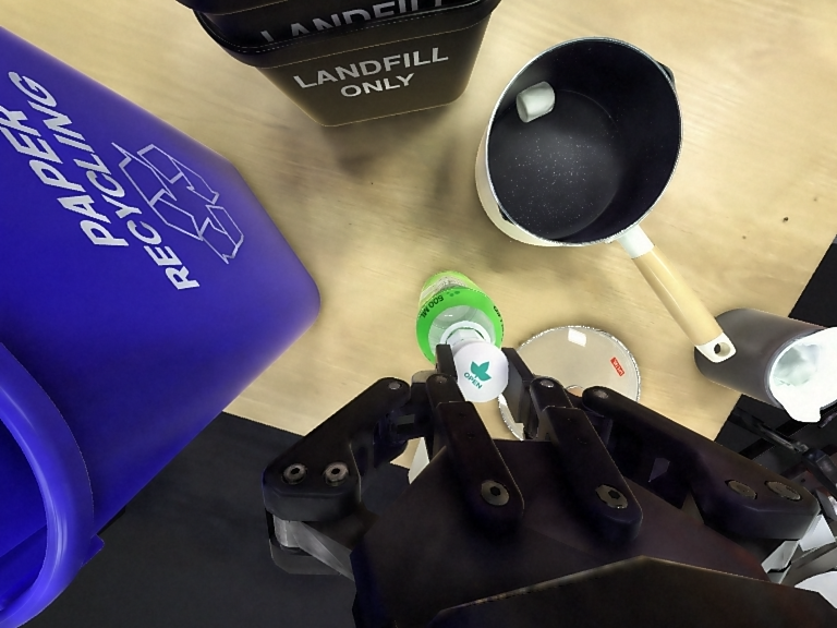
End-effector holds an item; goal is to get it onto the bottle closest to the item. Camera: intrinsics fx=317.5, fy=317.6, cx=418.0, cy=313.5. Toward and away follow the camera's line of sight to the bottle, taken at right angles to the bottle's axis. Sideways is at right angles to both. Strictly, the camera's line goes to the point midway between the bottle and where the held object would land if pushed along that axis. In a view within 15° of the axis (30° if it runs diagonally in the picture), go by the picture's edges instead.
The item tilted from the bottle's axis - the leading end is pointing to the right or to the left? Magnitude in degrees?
left, 7 degrees
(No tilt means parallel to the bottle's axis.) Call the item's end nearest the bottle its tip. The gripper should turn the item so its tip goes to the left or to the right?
So the tip goes to the right.
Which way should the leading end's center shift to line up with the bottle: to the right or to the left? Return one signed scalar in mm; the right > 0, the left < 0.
-0.2
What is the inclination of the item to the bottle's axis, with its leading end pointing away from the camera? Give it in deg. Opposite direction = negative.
12
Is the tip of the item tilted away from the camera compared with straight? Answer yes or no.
yes
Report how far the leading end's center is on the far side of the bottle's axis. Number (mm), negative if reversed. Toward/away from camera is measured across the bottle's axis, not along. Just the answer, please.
2.2
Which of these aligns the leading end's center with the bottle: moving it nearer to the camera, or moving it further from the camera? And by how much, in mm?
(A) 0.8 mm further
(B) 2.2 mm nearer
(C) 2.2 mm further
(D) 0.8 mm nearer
B
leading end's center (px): (472, 365)
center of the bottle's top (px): (468, 356)
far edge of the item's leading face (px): (482, 391)
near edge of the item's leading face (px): (462, 339)
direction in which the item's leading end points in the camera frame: [0.00, 0.02, 1.00]
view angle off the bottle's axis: 21 degrees
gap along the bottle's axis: 8.9 mm
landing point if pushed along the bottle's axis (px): (470, 359)
